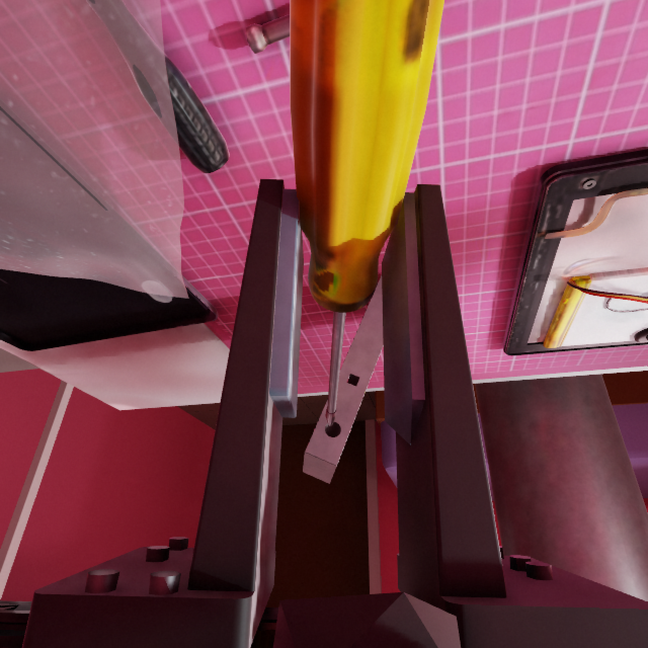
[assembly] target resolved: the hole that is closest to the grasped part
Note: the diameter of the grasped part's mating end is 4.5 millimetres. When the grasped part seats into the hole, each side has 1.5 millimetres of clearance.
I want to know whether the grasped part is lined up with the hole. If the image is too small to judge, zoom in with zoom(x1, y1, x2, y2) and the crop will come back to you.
zoom(270, 370, 380, 480)
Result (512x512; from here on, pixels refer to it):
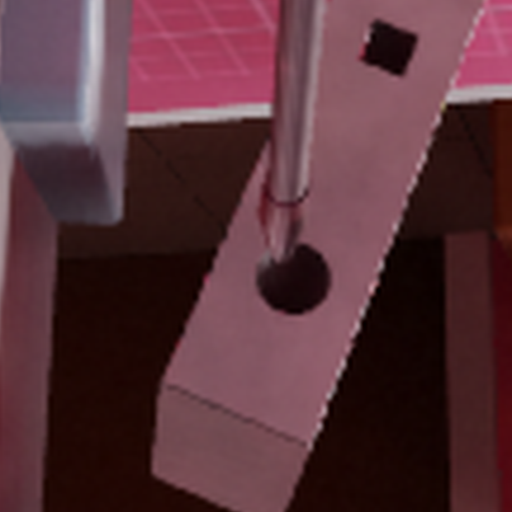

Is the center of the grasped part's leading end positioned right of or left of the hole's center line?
Left

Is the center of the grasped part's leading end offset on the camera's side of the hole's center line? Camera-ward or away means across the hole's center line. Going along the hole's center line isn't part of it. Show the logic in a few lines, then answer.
Leading end at [280, 251], hole at [293, 278]
Gap along the axis ≈ 15.7 mm
Pushed straight in, it lands at [268, 300]
Its miss has a component of 27.8 px towards the camera
Scale that way ≈ 9.86 px/mm
Offset = 27.8 / 9.86 = 2.8 mm
=> Yes

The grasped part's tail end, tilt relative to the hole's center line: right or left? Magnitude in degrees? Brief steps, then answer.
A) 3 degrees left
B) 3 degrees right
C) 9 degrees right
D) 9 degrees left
Leading end at [280, 251]
30 mm back along its center line: [289, 122]
If it were straight, that would be at [309, 134]
The difference has a component of 22.5 px left
At about 12.67 px/mm, that's 22.5 / 12.67 = 1.8 mm
Its tail end leans asin(1.8 / 30) = 3° that way, so its leading end points right
=> A

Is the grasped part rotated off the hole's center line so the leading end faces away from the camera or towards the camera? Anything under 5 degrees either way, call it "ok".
ok

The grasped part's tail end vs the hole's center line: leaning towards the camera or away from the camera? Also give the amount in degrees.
Away, 1 degree

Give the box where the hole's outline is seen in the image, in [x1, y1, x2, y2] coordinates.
[255, 241, 330, 315]

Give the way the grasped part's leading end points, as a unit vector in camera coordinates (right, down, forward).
[-0.01, 0.54, 0.84]

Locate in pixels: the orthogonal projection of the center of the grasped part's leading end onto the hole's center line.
[307, 227]
